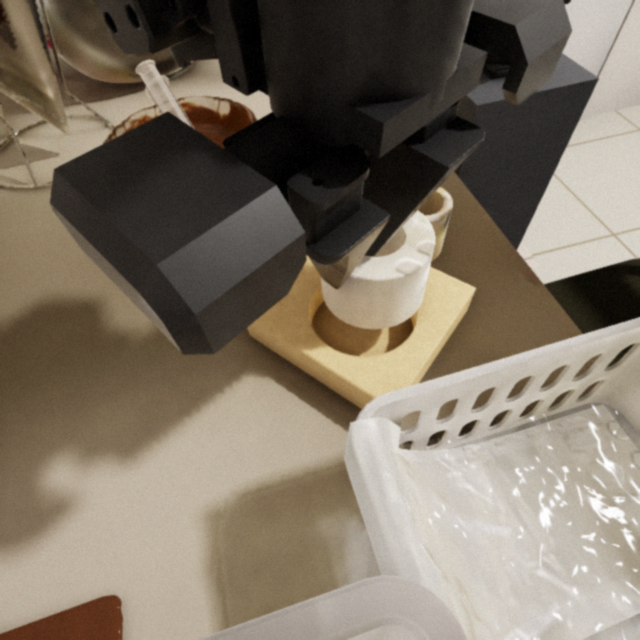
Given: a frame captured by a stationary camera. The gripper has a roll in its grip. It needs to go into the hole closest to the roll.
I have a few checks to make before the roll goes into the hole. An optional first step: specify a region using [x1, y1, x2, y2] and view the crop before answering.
[300, 200, 510, 410]
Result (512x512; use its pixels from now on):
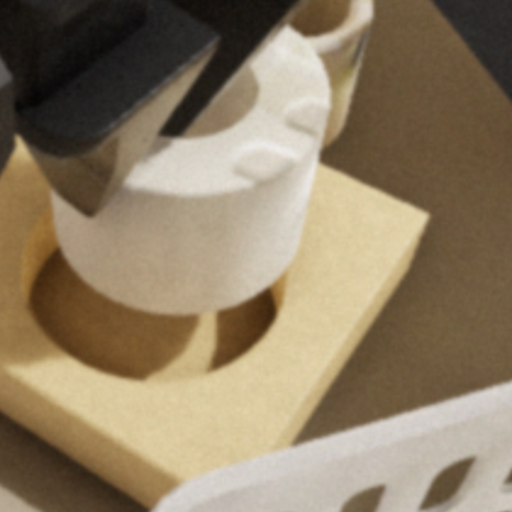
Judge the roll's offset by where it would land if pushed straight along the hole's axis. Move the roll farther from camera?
No
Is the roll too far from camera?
Yes
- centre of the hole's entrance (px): (152, 266)
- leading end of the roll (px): (176, 213)
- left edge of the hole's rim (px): (21, 258)
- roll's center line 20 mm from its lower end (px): (180, 157)
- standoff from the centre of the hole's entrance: 7 mm
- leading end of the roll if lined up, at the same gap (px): (153, 248)
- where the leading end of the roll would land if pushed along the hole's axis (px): (175, 231)
